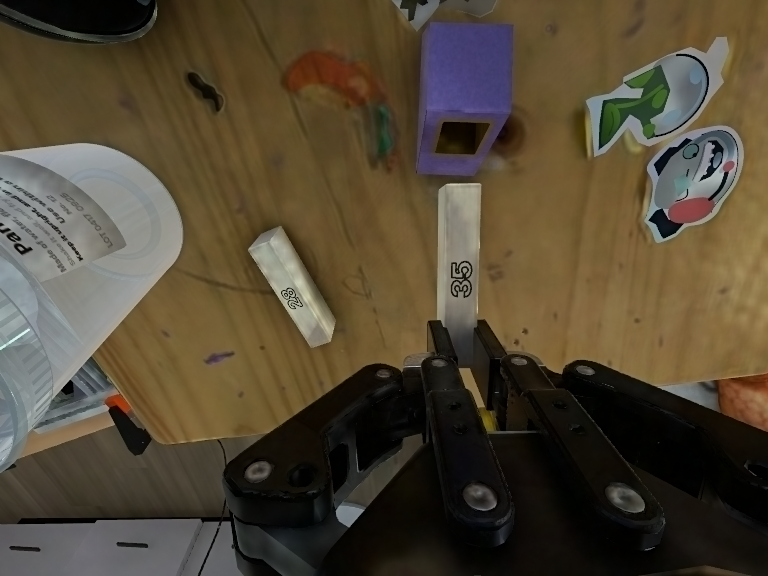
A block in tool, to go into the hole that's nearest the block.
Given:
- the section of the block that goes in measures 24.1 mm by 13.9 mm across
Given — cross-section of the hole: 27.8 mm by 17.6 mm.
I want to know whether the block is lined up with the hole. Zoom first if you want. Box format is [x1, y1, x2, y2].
[260, 100, 590, 430]
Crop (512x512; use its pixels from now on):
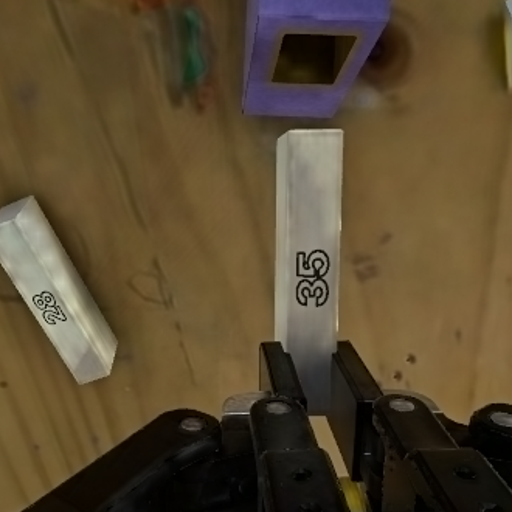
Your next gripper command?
Swing the block's rear end 14° toward the camera, pivoting on its leading end. Move the block 4.0 mm toward the camera. Then guide it straight in.
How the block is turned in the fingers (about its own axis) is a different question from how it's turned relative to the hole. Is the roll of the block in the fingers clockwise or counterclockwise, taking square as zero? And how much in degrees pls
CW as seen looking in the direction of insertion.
0°
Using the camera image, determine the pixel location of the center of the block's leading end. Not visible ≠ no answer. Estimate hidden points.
[307, 133]
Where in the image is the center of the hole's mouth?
[310, 61]
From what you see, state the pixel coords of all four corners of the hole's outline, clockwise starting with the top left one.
[284, 33], [357, 35], [333, 84], [271, 82]
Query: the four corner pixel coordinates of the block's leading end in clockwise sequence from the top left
[276, 137], [287, 129], [344, 128], [325, 137]
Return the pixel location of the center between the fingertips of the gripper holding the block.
[302, 374]
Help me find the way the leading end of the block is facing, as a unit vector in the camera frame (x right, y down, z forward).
[-0.01, -0.99, -0.17]
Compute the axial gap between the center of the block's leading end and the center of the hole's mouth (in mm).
18.1 mm
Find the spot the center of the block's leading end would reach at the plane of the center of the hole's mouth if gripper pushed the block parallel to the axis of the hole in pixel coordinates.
[310, 68]
